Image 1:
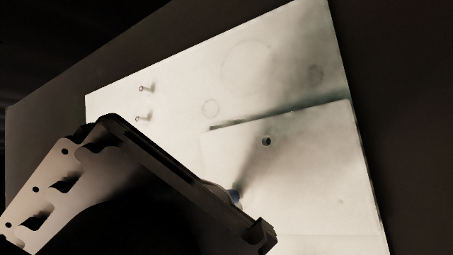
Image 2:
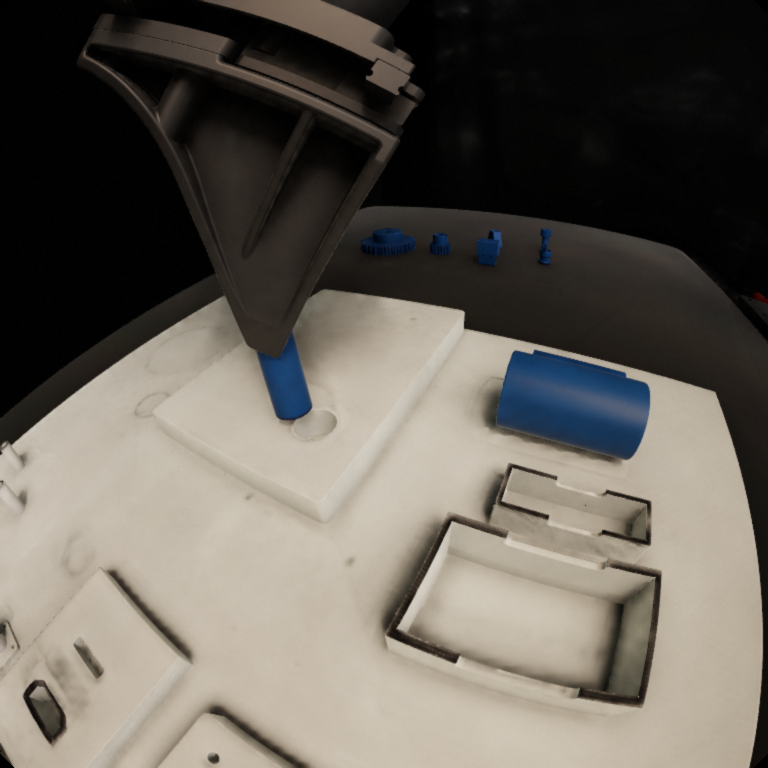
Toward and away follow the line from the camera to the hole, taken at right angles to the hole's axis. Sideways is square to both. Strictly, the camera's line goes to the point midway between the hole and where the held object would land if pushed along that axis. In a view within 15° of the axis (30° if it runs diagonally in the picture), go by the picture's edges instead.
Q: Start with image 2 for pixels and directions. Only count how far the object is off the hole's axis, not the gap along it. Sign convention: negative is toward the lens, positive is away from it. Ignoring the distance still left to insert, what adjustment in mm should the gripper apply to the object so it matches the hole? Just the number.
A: -8.2
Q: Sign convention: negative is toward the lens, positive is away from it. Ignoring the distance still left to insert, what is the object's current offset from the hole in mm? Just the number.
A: 8.2
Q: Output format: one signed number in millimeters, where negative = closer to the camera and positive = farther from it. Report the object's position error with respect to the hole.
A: 8.2
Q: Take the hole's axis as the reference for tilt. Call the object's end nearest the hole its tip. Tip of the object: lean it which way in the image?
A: Left
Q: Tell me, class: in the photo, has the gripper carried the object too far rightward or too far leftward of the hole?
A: It has carried it too far leftward.
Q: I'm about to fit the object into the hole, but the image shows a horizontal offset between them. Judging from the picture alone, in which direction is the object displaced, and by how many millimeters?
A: Left, 6.8 mm.
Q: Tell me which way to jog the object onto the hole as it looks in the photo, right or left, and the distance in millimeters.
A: Right, 6.8 millimeters
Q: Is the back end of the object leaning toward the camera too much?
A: No
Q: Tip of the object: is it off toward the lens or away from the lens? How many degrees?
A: Toward the lens, 9°
